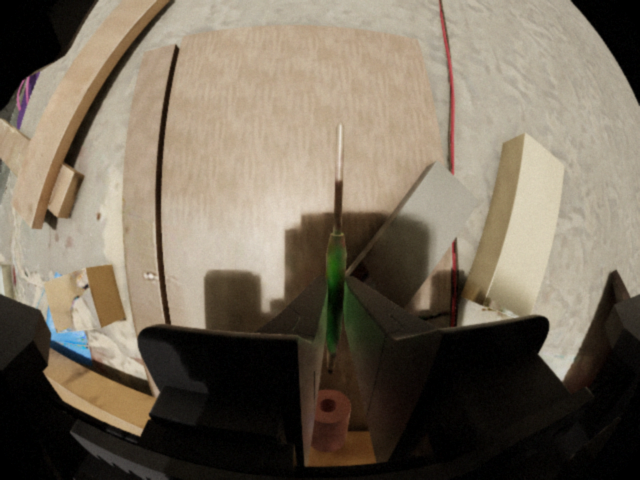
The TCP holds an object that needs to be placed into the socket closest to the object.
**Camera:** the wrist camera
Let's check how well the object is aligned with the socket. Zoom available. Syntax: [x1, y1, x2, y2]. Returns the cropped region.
[240, 340, 380, 480]
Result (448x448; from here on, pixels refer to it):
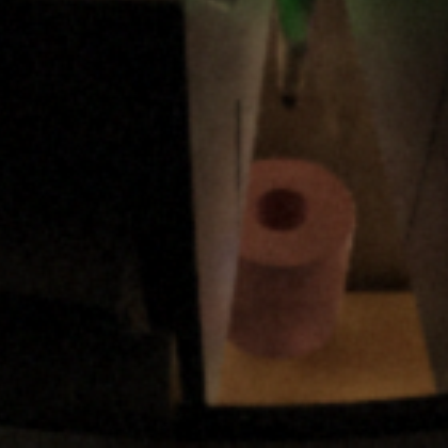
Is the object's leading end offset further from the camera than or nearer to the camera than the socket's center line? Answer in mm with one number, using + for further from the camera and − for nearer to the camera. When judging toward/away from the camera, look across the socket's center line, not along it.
-2
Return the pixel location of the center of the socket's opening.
[282, 209]
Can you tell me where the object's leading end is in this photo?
[289, 103]
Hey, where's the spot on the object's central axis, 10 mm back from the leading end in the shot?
[292, 57]
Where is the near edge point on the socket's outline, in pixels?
[281, 231]
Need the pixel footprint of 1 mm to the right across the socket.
5.6
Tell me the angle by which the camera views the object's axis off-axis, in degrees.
45.4
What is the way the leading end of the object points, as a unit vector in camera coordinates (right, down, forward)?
[-0.02, 0.96, 0.27]
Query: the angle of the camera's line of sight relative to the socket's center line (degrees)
36.7
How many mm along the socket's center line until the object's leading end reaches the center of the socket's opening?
32 mm
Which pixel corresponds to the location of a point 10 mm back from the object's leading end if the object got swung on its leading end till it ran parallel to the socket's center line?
[291, 58]
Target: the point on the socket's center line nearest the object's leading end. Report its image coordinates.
[287, 93]
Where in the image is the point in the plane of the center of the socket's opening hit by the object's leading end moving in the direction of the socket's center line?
[283, 219]
